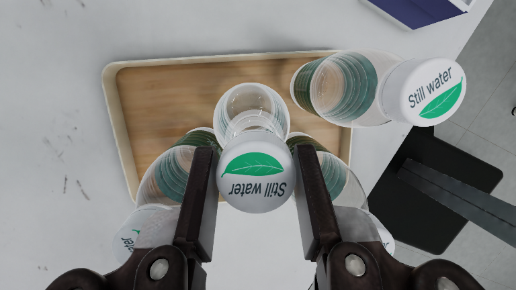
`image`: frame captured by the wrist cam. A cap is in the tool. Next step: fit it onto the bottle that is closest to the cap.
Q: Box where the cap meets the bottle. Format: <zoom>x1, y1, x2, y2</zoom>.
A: <zoom>170, 100, 300, 230</zoom>
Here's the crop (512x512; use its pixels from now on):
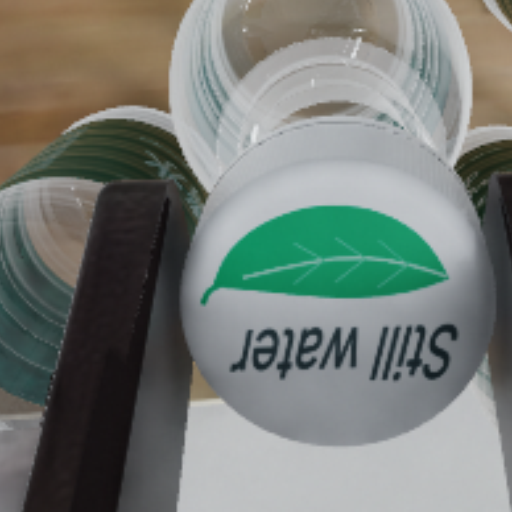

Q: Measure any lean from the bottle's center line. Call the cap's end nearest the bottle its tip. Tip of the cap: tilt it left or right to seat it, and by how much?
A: Left by 4°

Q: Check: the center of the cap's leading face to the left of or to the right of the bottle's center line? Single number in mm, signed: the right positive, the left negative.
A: -1.0

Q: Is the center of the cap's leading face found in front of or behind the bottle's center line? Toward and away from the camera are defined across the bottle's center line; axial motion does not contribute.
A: Behind
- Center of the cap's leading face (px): [339, 252]
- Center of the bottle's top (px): [338, 190]
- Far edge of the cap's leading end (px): [359, 376]
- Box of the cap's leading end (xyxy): [198, 115, 479, 377]
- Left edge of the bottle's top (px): [231, 207]
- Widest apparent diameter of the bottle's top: 213 px
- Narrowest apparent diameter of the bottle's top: 202 px
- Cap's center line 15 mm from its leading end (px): [337, 310]
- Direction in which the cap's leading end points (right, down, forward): [0.01, -0.29, 0.96]
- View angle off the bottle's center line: 17°
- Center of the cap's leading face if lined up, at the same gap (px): [340, 203]
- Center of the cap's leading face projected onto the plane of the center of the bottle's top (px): [337, 237]
